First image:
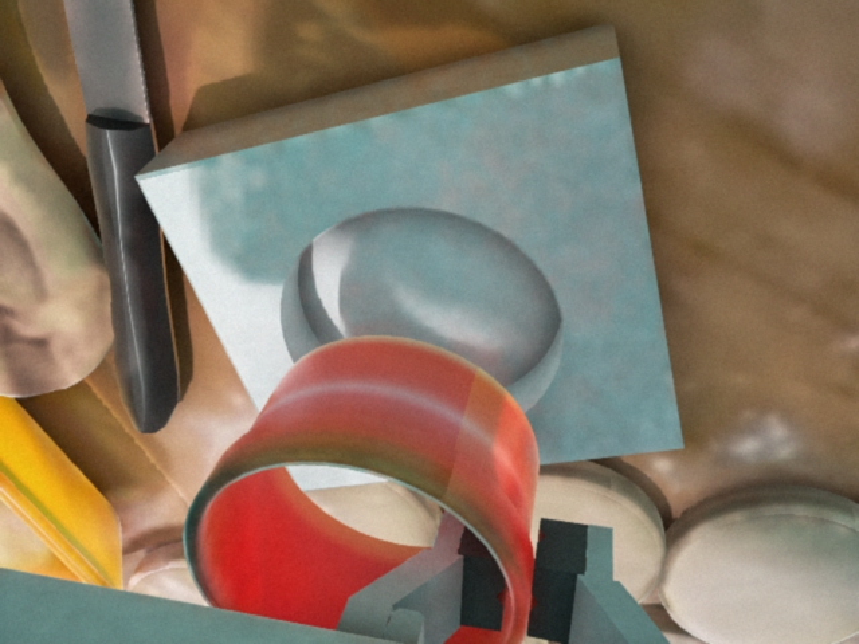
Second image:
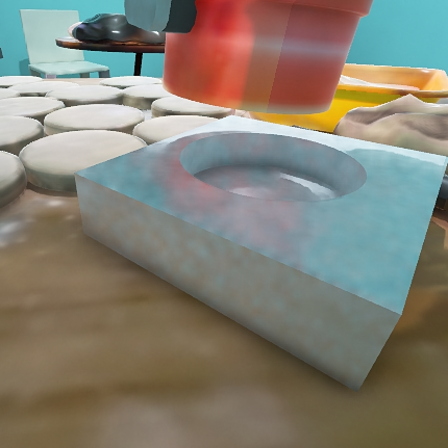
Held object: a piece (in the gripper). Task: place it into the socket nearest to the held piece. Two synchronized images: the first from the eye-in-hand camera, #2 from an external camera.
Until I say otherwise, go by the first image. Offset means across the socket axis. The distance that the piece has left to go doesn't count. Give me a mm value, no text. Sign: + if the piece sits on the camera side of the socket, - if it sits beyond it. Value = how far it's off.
-18.7

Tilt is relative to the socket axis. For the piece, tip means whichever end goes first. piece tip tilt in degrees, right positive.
5

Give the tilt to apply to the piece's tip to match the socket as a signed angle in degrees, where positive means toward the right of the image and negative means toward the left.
-5°
